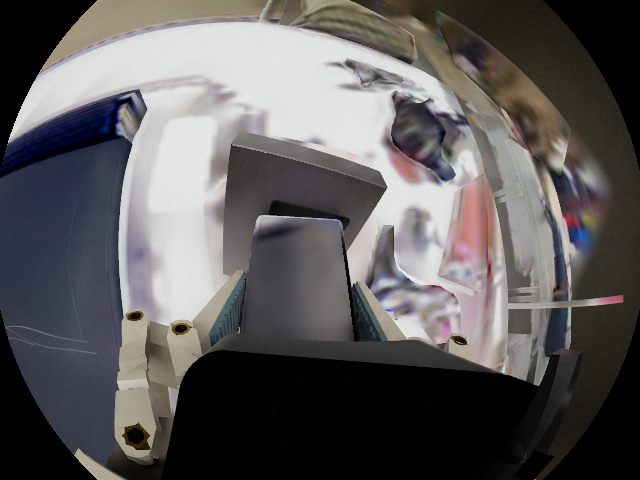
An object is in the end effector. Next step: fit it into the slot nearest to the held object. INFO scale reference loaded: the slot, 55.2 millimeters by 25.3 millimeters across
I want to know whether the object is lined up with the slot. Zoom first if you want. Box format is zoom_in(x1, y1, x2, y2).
zoom_in(180, 180, 380, 380)
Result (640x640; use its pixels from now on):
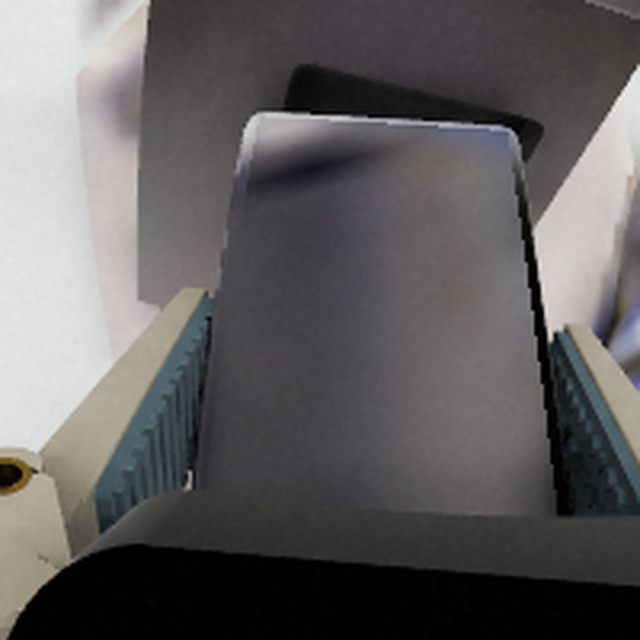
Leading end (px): (380, 155)
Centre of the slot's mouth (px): (408, 136)
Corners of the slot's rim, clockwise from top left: (294, 60), (549, 124), (504, 200), (273, 149)
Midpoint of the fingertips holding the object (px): (381, 353)
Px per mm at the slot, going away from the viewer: 3.5
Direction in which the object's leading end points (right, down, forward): [-0.05, -0.76, 0.64]
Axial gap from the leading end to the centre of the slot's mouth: 0.66 cm
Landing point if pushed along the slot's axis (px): (381, 133)
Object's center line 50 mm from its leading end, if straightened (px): (370, 367)
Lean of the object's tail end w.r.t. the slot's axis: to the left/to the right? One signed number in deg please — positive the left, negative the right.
-1
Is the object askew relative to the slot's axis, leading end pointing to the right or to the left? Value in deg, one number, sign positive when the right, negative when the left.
-1
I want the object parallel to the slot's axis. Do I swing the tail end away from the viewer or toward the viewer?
Toward
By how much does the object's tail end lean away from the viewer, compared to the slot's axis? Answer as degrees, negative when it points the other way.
3
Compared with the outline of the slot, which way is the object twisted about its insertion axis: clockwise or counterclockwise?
It's twisted counterclockwise.
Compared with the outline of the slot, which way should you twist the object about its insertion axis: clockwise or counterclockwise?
Twist it clockwise.
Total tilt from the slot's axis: 4°
